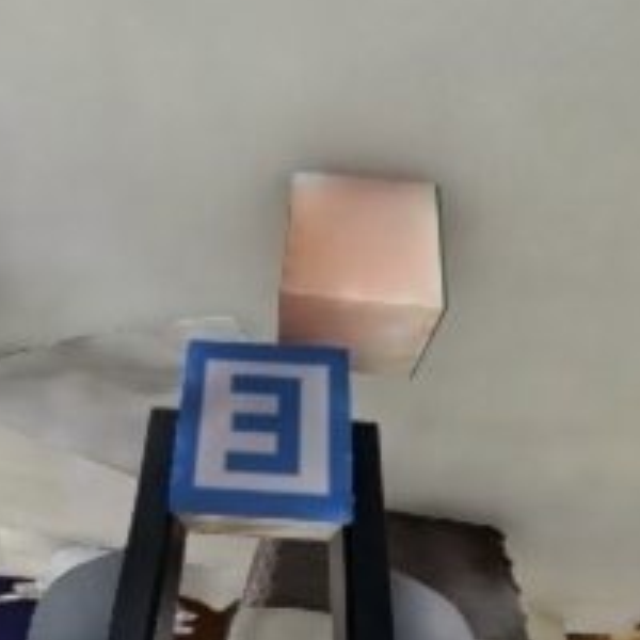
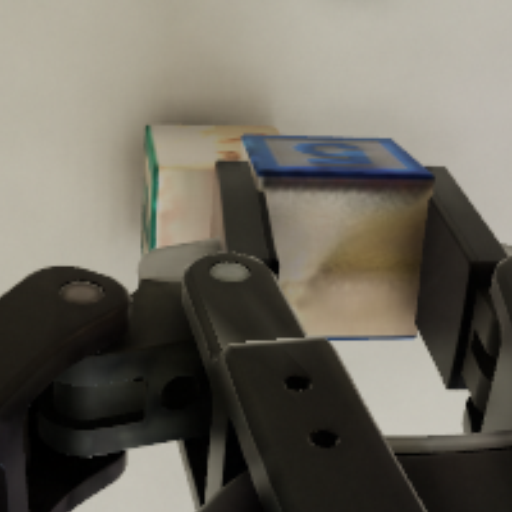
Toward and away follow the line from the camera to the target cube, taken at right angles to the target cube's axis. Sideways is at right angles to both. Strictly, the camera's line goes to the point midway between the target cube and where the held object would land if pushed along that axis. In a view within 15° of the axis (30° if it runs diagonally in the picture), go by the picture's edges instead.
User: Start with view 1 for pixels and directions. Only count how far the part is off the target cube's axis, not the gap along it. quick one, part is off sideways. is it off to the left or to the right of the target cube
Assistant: to the left

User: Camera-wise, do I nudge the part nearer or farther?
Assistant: nearer

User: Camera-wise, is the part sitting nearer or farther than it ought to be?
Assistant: farther

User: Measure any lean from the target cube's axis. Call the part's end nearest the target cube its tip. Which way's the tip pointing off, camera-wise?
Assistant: Toward the camera.

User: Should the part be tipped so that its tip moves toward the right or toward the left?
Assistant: Its tip should move toward the right.

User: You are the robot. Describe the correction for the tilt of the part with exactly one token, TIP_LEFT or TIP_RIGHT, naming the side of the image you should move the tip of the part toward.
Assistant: TIP_RIGHT

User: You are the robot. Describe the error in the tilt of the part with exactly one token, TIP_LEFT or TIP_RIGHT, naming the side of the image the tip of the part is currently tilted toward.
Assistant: TIP_LEFT
